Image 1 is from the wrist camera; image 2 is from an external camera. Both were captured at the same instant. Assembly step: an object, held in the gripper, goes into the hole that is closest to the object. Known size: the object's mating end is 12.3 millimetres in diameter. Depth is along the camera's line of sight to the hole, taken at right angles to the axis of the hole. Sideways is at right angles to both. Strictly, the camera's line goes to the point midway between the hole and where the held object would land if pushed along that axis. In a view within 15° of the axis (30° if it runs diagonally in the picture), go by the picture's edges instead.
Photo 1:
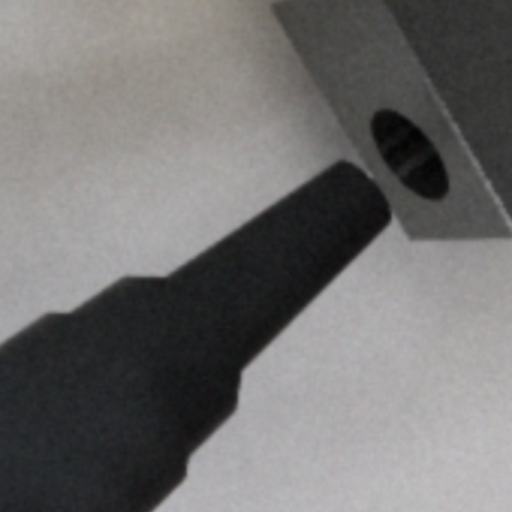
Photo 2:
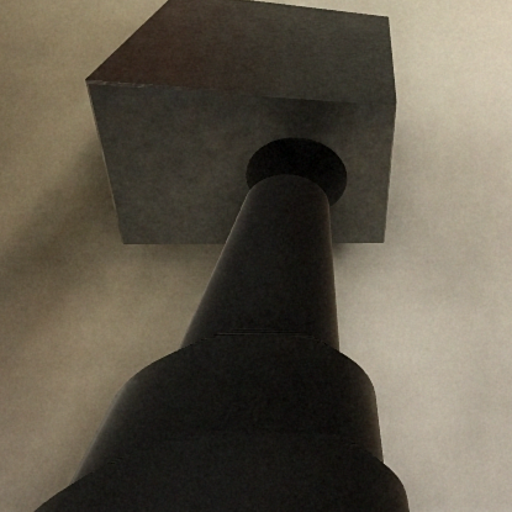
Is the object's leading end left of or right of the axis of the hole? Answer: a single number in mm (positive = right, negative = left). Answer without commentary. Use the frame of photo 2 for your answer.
-0.6

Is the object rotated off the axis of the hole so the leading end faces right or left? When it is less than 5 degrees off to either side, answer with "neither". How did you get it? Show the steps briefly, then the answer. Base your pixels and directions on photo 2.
Leading end at (287, 206)
20 mm back along its center line: (267, 328)
If it were straight, that would be at (262, 329)
The difference has a component of 4.1 px right
At about 11.08 px/mm, that's 4.1 / 11.08 = 0.4 mm
Its rear end leans asin(0.4 / 20) = 1° that way, so its leading end points left
=> neither

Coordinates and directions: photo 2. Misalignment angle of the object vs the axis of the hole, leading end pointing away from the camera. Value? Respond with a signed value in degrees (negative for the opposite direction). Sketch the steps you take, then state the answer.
If it were straight, the object would be seen about 38° from end-on
It's seen about 37° from end-on
Its rear end leans 38 - 37 = 1° towards the camera, so its leading end points away from the camera
=> 1

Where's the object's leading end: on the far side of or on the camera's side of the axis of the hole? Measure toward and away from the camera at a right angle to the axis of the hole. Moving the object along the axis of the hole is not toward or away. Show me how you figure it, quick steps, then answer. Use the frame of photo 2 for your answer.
Photo 2: leading end at (287, 206), hole at (297, 178)
Photo 1: leading end at (362, 193), hole at (409, 155)
Let g be the gap along the axis, d the offset away from photo 2's camera, and s the offset to the right in photo 2
s ≈ -0.6 mm
In photo 2 it looks 3.8 mm out along the axis: 0.57 g + 0.82 d = 3.8
In photo 1 it looks 7.3 mm out along the axis: 0.89 g + 0.41 d + 0.19 s = 7.3
Solving: g = 9.1 mm, d = -1.7 mm
=> Camera's side
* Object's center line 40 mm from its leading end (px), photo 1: (106, 400)
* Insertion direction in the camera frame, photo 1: [0.72, -0.55, 0.42]
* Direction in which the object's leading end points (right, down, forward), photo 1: [0.71, -0.56, 0.42]
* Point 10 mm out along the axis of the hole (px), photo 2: (289, 221)
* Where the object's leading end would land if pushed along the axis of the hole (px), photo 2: (295, 167)
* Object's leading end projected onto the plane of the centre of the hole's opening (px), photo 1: (415, 152)
